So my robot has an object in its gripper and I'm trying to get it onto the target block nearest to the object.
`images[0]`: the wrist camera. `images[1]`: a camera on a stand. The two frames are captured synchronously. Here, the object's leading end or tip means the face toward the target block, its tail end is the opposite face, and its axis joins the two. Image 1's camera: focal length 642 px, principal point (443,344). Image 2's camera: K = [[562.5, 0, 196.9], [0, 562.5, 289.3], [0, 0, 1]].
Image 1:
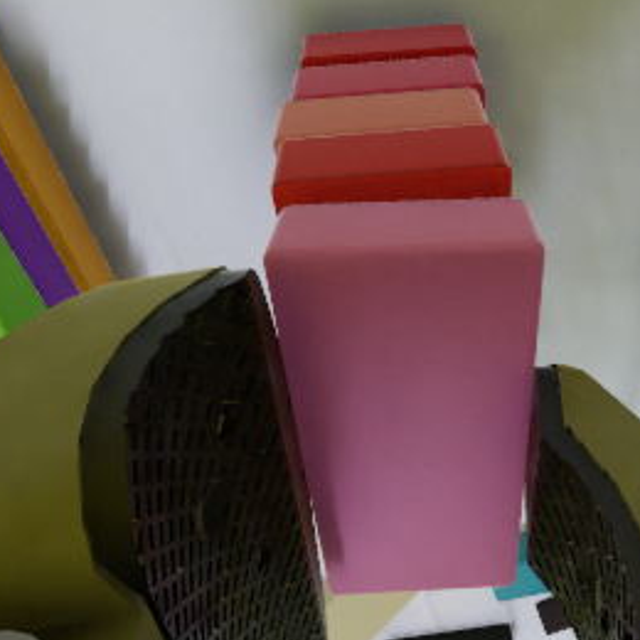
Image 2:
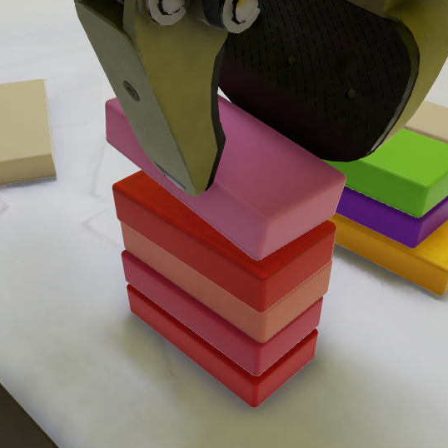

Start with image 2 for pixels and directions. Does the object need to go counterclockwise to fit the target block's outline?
Yes

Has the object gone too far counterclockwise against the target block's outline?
No

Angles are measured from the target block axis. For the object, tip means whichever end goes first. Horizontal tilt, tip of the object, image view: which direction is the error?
Left

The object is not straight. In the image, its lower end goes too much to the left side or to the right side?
left

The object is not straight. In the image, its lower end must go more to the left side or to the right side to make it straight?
right

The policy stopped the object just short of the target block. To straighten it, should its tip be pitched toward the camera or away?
Its tip should be pitched toward the camera.

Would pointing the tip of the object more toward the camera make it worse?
No
